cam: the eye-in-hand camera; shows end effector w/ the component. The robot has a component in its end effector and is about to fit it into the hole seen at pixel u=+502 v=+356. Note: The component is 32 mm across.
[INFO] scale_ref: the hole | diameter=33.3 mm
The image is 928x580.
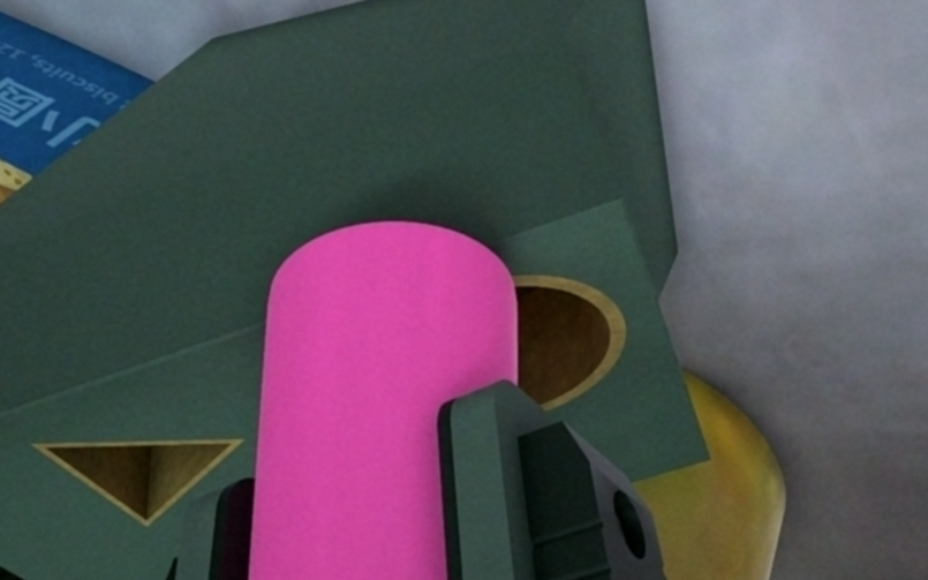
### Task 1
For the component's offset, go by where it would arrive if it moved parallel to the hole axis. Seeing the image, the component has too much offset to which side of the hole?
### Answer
The left
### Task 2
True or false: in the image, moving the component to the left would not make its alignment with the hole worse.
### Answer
False
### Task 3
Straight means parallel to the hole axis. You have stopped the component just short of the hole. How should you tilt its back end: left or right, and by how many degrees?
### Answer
Right, 6°
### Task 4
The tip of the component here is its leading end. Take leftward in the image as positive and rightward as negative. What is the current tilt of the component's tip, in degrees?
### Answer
-6°
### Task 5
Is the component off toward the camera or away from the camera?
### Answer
toward the camera
